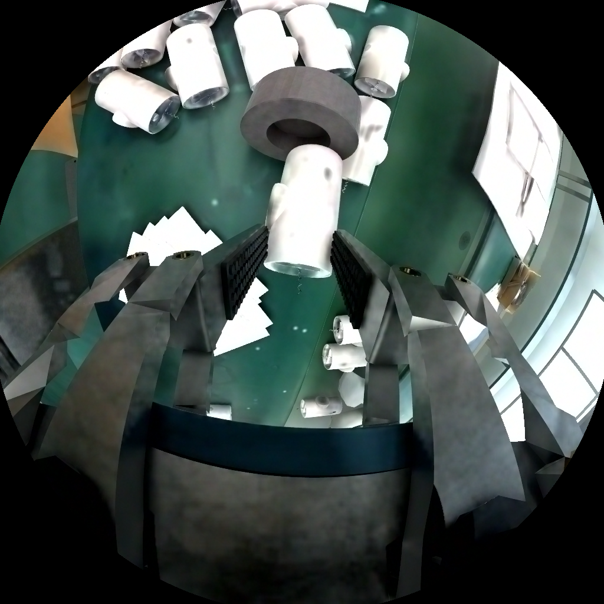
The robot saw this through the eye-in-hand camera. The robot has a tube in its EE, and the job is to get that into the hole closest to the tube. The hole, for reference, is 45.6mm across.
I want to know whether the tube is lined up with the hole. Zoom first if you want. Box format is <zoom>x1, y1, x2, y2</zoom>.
<zoom>170, 50, 480, 360</zoom>
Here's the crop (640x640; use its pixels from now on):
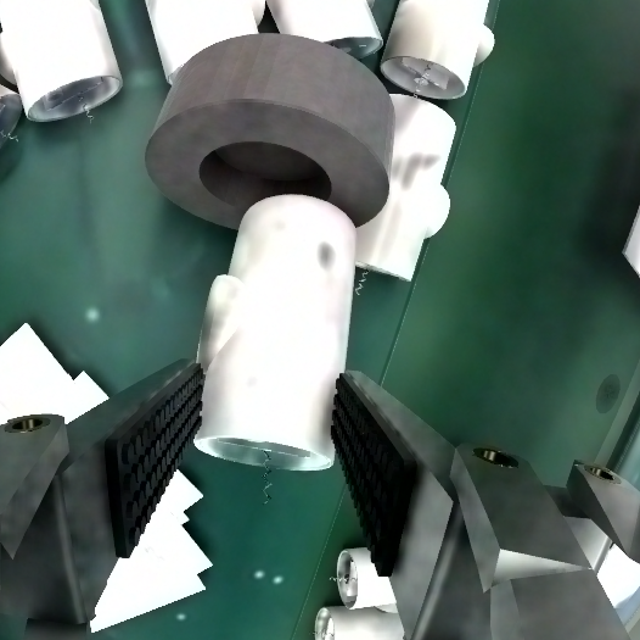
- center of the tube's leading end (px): (299, 229)
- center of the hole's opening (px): (264, 182)
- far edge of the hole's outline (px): (261, 213)
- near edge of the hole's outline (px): (269, 142)
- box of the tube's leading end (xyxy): [243, 191, 356, 261]
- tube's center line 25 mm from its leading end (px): (291, 279)
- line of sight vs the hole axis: 55°
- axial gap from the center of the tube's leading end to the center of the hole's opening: 4.3 mm
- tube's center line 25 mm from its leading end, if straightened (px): (289, 284)
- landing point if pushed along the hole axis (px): (301, 220)
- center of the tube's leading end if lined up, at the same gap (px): (262, 191)
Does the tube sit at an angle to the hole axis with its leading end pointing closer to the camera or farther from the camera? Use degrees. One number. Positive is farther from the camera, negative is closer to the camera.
+10
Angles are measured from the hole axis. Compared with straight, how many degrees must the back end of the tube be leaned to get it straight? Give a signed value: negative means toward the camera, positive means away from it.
+10°
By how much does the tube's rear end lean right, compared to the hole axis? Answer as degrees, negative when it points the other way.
0
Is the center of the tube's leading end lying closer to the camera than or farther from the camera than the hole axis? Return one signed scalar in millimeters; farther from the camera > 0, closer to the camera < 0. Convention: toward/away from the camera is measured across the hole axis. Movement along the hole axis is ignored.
+22.6
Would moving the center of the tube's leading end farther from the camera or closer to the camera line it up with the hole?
closer
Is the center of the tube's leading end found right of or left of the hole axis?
right
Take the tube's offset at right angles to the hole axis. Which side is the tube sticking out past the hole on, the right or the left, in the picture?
right
